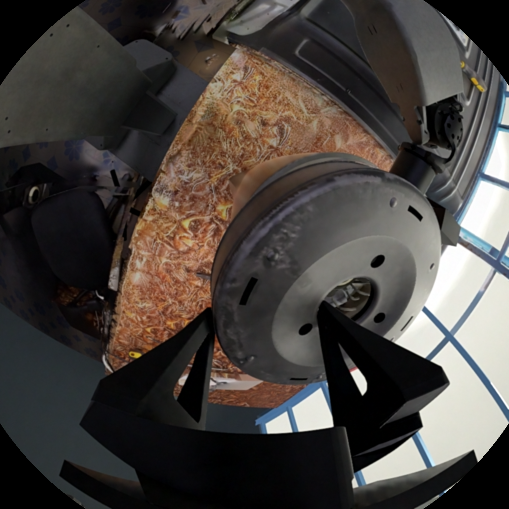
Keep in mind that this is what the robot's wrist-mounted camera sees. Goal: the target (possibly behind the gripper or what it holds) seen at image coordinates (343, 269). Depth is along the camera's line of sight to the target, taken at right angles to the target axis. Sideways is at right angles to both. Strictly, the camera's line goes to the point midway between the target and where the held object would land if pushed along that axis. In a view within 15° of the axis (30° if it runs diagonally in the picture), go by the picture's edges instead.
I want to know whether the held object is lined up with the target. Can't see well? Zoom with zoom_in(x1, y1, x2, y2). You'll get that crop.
zoom_in(110, 80, 400, 370)
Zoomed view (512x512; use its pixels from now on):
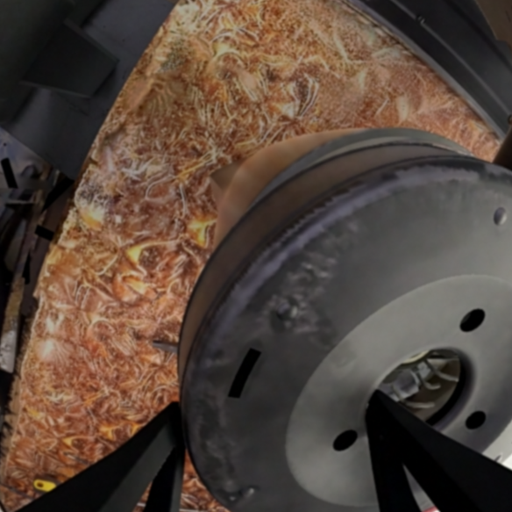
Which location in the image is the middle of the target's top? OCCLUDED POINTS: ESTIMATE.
(412, 335)
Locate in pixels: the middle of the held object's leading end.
(392, 362)
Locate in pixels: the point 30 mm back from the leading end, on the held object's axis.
(431, 415)
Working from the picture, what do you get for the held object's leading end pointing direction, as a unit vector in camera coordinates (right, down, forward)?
[-0.13, -0.44, 0.89]
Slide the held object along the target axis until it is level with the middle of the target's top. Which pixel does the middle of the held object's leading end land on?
(384, 351)
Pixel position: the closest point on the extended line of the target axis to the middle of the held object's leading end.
(421, 345)
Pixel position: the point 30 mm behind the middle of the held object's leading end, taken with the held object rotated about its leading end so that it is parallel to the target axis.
(431, 416)
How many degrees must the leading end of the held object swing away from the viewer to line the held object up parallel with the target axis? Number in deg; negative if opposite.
-1
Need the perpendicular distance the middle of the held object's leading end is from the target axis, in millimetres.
13.1 mm
